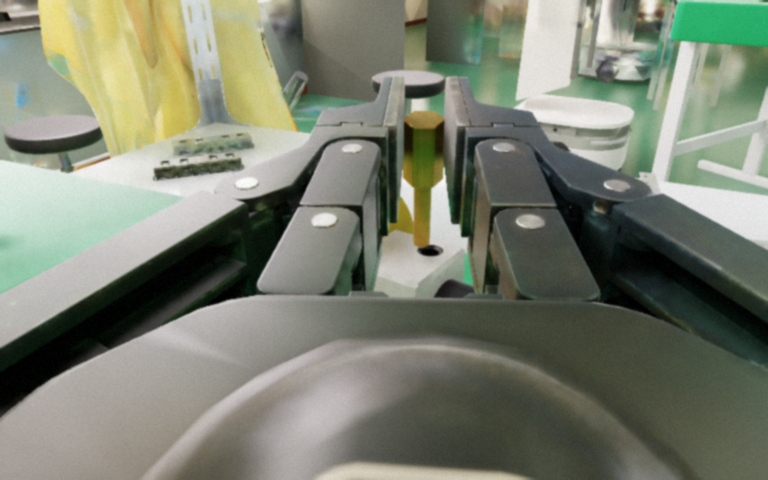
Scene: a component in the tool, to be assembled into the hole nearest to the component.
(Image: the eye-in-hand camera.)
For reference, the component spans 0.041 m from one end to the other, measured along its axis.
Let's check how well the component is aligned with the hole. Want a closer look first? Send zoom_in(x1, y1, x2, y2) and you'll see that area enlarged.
zoom_in(340, 140, 510, 310)
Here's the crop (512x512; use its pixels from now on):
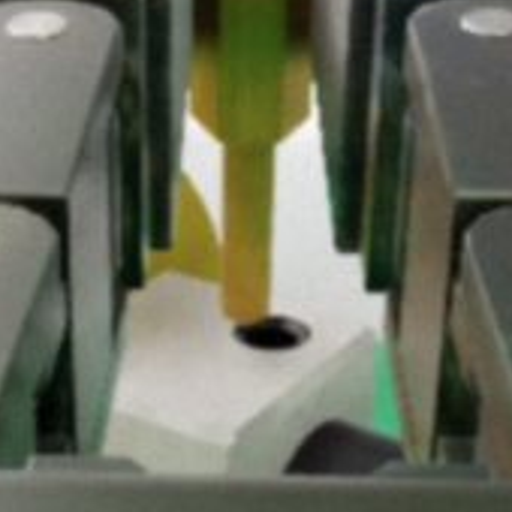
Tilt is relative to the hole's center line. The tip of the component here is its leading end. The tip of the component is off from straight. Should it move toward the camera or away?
toward
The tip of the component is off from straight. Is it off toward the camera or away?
away
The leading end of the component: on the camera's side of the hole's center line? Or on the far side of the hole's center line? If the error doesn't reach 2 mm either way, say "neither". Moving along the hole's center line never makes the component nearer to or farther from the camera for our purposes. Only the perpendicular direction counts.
Camera's side
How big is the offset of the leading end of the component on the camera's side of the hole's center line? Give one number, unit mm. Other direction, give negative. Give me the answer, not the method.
2.7
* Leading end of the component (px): [244, 314]
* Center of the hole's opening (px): [271, 332]
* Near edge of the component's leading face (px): [244, 329]
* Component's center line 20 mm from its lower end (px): [249, 144]
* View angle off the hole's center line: 63°
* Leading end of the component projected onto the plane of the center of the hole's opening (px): [244, 344]
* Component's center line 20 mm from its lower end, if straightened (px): [248, 126]
